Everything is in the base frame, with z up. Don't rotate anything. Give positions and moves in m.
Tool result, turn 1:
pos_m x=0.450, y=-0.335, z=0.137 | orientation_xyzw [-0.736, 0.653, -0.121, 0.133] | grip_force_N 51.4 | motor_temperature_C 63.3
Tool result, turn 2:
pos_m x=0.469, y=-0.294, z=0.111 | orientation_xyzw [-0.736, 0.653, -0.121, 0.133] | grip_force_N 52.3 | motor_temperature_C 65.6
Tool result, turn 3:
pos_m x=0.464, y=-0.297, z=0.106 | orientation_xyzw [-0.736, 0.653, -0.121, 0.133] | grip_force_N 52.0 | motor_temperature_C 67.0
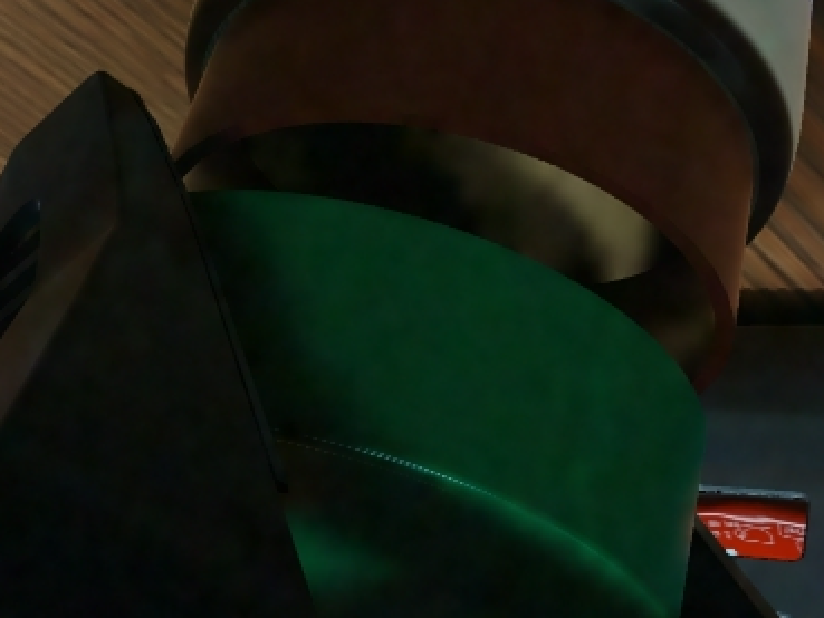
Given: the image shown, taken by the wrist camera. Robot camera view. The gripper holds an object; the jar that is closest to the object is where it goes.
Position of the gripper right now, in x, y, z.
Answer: x=0.464, y=-0.297, z=0.106

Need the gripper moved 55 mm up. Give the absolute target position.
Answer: x=0.464, y=-0.297, z=0.161

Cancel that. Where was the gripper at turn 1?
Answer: x=0.450, y=-0.335, z=0.137

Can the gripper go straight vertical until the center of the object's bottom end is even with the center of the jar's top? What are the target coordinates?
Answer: x=0.464, y=-0.297, z=0.097
